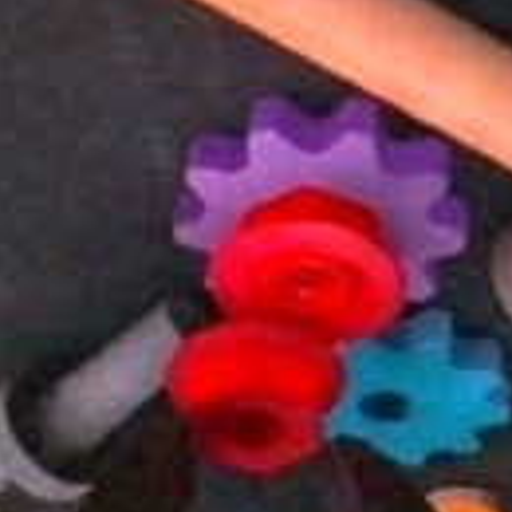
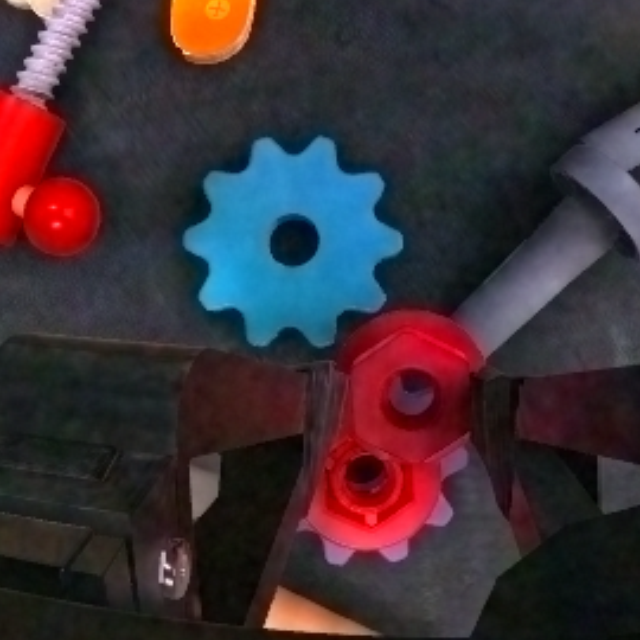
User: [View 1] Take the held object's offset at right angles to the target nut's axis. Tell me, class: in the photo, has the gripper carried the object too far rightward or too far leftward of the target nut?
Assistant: It has carried it too far leftward.

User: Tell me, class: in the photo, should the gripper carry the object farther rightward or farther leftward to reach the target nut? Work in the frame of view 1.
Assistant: It should carry it farther rightward.

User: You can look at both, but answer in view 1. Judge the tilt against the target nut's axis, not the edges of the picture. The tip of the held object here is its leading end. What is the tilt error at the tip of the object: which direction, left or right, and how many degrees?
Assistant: Left, 5.9°

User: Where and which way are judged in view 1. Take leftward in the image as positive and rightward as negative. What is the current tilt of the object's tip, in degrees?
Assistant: 5.9°

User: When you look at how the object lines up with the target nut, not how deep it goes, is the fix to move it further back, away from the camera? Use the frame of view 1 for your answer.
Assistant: No

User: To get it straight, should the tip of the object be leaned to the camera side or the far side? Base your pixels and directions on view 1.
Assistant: Lean it 6.0° to the camera side.

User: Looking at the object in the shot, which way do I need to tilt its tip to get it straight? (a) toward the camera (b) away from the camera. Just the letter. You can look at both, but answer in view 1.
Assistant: a

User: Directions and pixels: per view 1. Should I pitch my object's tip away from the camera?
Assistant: No.
